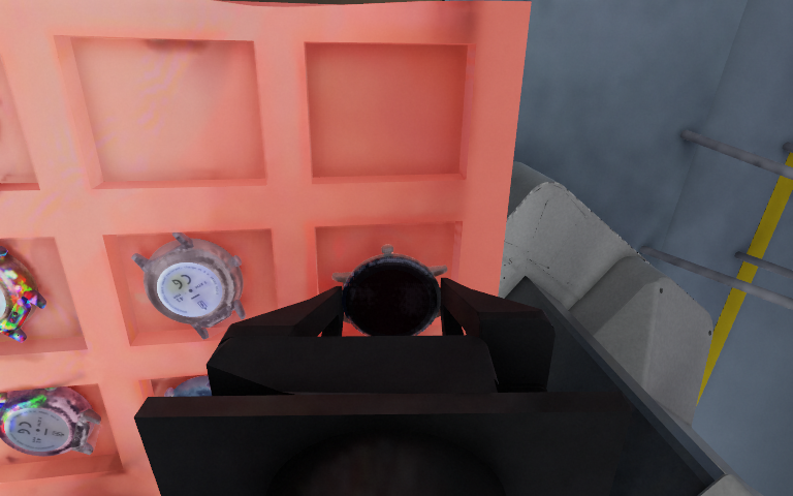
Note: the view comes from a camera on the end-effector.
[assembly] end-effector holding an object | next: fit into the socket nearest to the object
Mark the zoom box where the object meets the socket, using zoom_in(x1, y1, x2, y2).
zoom_in(180, 110, 480, 410)
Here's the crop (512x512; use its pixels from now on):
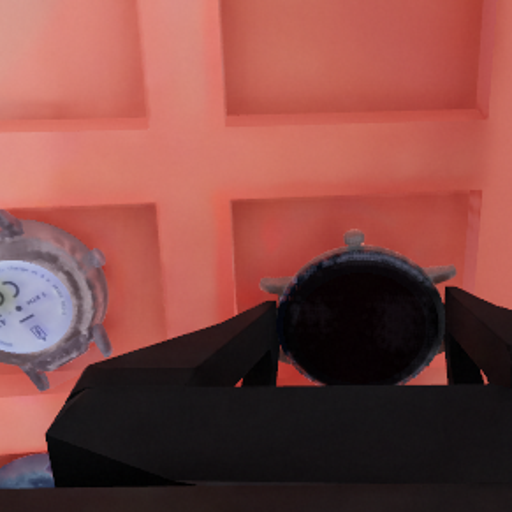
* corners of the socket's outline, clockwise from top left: (226, 198), (483, 188), (469, 364), (237, 380)
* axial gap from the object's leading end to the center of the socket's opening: 0.0119 m
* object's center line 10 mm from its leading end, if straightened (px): (366, 326)
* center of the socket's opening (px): (356, 287)
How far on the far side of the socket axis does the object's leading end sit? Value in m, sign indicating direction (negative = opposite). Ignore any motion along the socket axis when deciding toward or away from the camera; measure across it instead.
-0.0003
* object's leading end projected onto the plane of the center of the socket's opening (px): (354, 286)
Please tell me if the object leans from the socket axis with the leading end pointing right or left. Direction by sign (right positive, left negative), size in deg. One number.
8
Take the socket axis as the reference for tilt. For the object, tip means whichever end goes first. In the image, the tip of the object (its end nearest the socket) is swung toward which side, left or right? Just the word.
right
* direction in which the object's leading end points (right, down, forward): [-0.02, -0.43, 0.90]
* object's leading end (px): (360, 307)
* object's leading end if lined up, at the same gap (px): (362, 307)
